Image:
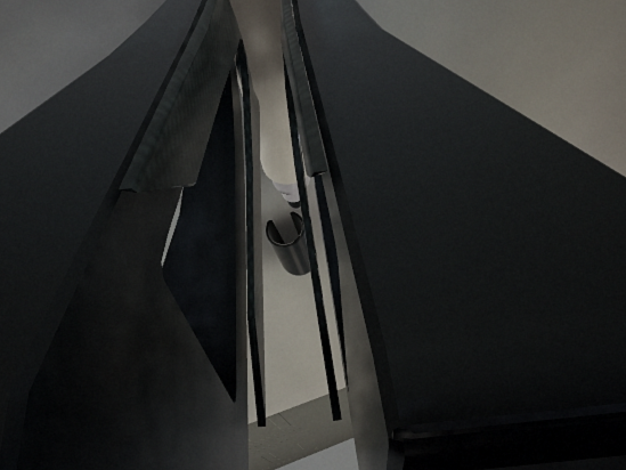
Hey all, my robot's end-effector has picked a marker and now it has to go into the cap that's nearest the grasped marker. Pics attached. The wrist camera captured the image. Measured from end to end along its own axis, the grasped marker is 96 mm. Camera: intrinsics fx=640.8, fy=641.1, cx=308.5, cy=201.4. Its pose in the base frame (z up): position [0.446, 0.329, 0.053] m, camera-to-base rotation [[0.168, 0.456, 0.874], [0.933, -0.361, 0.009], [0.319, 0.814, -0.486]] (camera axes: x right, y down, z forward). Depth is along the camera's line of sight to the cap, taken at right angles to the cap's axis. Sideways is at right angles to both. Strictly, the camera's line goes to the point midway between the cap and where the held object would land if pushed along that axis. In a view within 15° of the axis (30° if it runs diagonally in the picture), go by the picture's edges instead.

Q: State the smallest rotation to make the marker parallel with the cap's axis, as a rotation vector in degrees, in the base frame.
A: [0, -2, 5]

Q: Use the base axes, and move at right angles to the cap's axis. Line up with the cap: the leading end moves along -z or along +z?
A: -z

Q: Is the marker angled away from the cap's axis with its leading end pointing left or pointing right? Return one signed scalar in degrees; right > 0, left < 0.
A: -5

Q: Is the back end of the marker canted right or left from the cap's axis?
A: Right

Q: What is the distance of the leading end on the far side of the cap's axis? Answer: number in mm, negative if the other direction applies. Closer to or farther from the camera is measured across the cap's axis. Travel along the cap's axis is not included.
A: -4

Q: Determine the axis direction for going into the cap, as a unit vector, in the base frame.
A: [1.00, 0.00, 0.00]

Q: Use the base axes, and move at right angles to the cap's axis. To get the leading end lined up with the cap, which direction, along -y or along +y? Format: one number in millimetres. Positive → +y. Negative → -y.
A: -5

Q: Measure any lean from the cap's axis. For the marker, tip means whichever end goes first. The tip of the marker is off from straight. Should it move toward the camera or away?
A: toward

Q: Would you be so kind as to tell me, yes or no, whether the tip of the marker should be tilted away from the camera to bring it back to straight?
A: No
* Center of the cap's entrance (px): [284, 227]
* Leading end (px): [296, 206]
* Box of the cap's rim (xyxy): [267, 212, 301, 243]
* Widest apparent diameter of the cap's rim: 35 px
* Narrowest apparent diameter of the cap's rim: 30 px
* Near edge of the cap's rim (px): [290, 241]
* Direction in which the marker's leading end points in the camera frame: [0.07, 0.46, 0.88]
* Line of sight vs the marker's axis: 28°
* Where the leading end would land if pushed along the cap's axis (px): [307, 233]
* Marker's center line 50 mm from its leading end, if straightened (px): [241, 71]
